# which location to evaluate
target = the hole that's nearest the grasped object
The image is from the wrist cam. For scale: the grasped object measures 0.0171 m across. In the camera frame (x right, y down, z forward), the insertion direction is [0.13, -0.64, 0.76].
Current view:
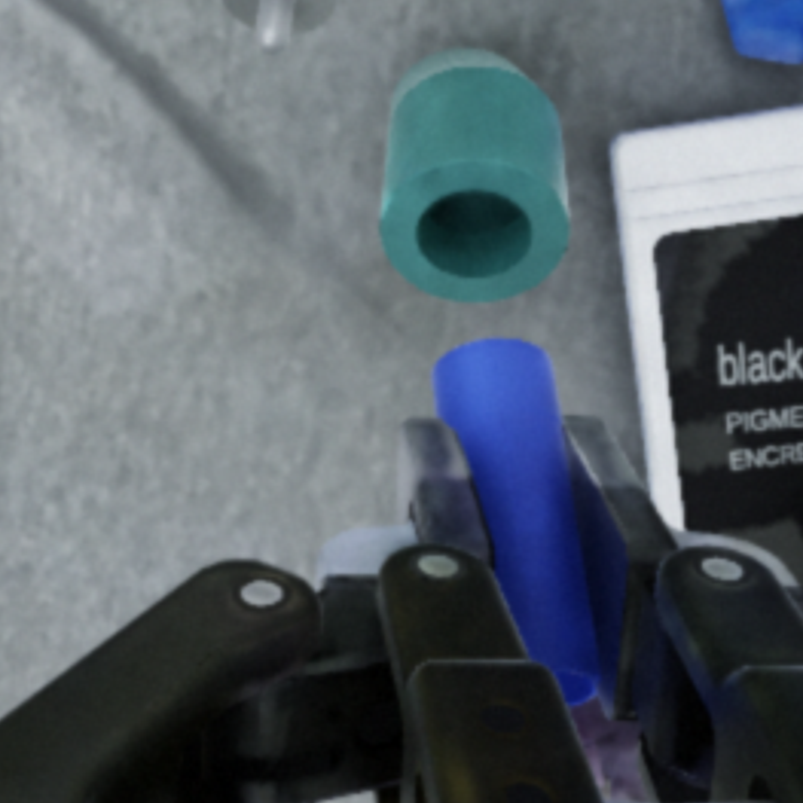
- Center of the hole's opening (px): [473, 235]
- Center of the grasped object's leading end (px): [491, 370]
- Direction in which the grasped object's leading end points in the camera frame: [-0.01, -0.77, 0.63]
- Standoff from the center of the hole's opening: 28.1 mm
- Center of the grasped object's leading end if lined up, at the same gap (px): [473, 363]
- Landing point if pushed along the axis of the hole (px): [489, 242]
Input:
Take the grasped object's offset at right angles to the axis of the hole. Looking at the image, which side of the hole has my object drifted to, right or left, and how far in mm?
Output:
Right, 2.5 mm
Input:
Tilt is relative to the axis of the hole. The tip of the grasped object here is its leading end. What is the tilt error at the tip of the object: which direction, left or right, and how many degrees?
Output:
Left, 6.6°
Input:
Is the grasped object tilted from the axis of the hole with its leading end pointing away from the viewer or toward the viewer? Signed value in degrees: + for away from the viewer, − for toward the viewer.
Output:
-11.5
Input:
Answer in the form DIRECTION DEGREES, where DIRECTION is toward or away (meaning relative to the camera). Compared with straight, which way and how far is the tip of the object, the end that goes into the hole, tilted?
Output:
toward 11.5
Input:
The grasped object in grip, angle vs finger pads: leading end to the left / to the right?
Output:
Left
